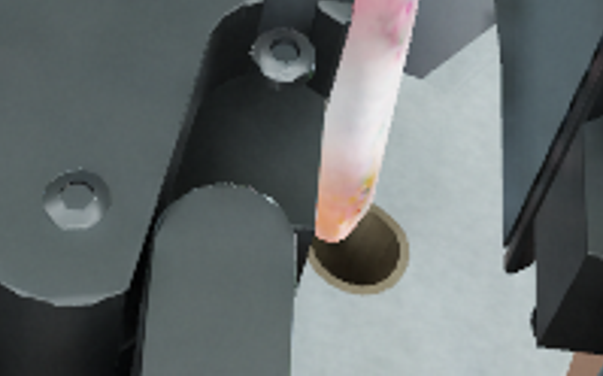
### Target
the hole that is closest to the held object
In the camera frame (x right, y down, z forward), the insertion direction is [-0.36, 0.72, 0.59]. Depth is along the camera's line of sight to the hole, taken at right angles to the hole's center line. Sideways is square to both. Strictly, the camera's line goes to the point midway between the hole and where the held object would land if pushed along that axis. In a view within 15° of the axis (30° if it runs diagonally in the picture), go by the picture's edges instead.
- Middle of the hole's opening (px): (355, 244)
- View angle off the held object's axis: 45°
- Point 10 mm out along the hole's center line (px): (386, 190)
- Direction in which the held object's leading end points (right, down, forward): [-0.19, 0.85, 0.49]
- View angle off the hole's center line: 38°
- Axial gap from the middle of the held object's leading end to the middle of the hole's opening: 4.8 mm
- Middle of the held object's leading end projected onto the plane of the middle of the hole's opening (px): (316, 252)
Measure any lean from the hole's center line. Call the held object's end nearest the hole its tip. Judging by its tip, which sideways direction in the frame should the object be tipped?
Left
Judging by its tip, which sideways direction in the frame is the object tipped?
Right
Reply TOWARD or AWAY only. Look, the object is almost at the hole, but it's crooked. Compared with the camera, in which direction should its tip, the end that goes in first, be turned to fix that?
AWAY
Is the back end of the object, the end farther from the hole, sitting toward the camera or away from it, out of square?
Away from it
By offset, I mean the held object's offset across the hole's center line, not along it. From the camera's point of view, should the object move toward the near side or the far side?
Toward the far side.
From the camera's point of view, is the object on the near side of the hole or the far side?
The near side.
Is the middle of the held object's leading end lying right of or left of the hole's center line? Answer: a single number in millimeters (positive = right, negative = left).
-3.2
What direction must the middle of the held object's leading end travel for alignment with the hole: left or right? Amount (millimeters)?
Right, 3.2 mm
